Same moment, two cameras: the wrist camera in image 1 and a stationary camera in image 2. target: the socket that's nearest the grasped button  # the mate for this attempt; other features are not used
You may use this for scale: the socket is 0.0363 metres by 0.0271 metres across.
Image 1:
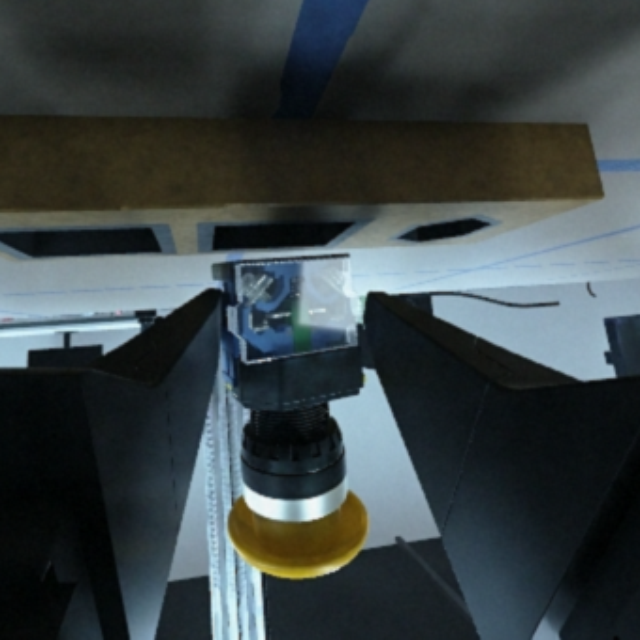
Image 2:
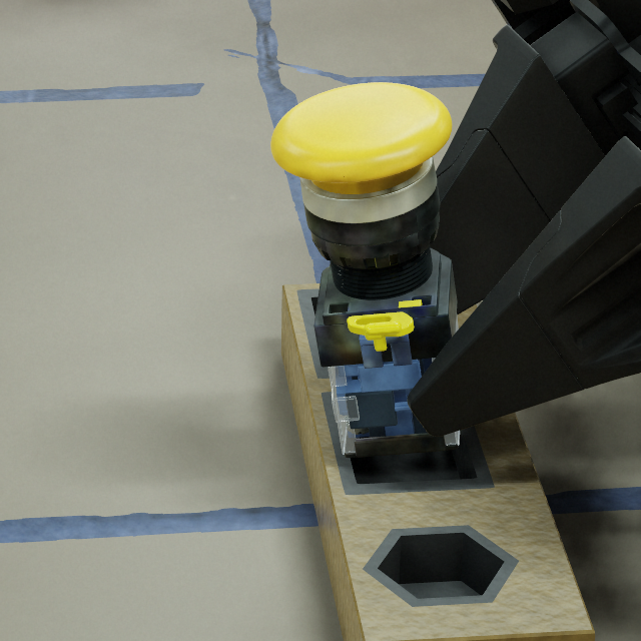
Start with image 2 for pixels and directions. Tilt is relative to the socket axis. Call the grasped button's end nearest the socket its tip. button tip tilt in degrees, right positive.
9
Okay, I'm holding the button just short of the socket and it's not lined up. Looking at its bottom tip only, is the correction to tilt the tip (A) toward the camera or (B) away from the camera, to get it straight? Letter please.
A
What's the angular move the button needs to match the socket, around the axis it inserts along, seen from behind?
11 degrees counterclockwise
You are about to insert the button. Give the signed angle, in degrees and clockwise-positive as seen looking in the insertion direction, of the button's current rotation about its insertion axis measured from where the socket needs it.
+11°
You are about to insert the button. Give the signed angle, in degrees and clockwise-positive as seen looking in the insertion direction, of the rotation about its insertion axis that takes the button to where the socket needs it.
-11°
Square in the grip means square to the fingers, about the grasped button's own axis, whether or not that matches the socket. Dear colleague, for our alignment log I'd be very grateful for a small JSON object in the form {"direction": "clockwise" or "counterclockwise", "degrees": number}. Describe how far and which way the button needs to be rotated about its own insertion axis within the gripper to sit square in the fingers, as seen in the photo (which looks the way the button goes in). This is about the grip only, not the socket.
{"direction": "counterclockwise", "degrees": 19}
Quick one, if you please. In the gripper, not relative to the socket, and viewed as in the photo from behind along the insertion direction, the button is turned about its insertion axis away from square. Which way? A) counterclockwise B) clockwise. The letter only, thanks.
B
